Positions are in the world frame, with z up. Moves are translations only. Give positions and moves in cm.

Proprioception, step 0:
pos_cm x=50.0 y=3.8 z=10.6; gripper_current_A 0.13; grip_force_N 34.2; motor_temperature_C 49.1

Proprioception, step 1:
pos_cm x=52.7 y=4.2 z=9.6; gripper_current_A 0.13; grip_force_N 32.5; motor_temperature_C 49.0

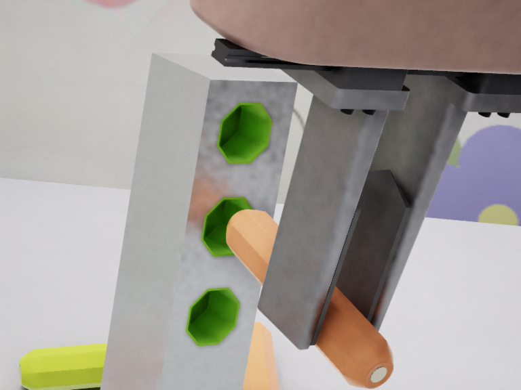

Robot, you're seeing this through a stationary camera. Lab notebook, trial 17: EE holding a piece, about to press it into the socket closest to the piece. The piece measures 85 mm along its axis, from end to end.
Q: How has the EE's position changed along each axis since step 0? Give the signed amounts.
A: x=2.7 y=0.4 z=-1.0
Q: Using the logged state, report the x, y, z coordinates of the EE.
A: x=52.7 y=4.2 z=9.6
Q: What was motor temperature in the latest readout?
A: 49.0 C
